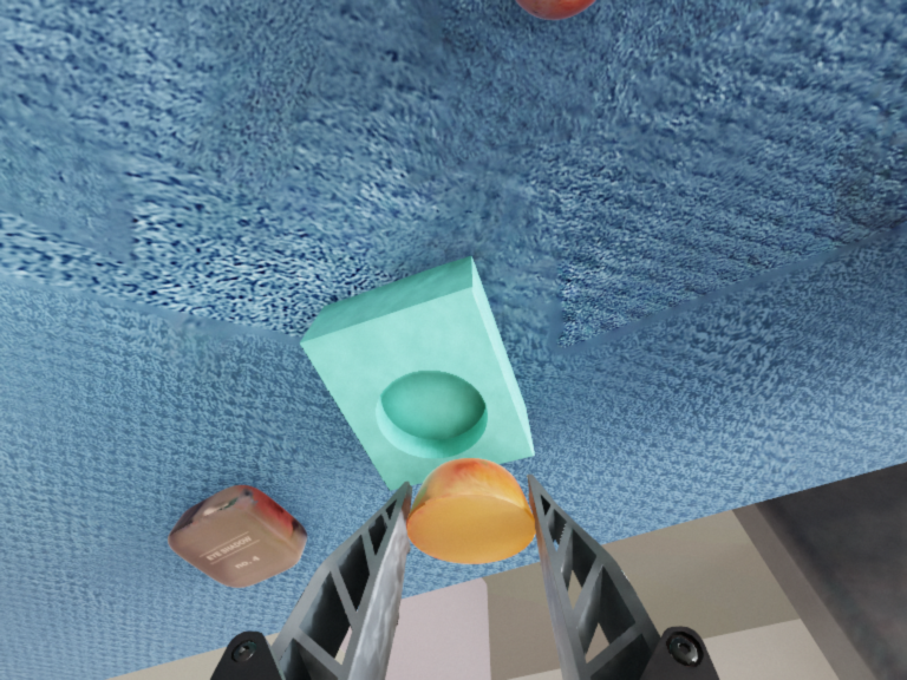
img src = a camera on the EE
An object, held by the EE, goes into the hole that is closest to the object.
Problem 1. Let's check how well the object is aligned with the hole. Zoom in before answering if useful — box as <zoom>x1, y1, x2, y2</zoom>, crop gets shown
<zoom>340, 320, 610, 590</zoom>
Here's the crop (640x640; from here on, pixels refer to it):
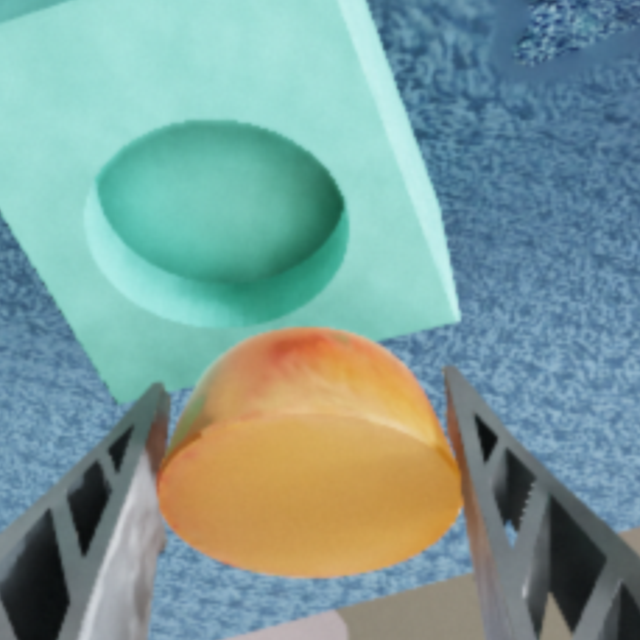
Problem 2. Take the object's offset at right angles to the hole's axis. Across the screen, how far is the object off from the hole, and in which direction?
14.0 mm to the right
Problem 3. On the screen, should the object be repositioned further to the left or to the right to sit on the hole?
It should be repositioned further to the left.
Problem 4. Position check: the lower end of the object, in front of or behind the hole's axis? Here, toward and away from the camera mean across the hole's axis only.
behind
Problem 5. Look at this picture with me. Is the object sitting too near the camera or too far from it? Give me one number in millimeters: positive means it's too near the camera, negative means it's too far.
-17.4 mm
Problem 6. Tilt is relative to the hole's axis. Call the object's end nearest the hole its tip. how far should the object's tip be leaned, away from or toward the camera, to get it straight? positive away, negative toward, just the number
+7°
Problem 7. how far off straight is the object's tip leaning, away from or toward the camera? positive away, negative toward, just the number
-7°
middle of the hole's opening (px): (216, 230)
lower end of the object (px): (307, 392)
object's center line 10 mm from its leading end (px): (308, 456)
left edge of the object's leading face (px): (198, 388)
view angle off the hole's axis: 40°
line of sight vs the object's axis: 55°
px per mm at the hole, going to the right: 6.9
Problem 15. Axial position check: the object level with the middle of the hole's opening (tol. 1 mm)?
no
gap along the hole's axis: 13.5 mm
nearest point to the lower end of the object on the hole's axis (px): (209, 295)
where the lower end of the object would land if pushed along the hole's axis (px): (307, 323)
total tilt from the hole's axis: 7°
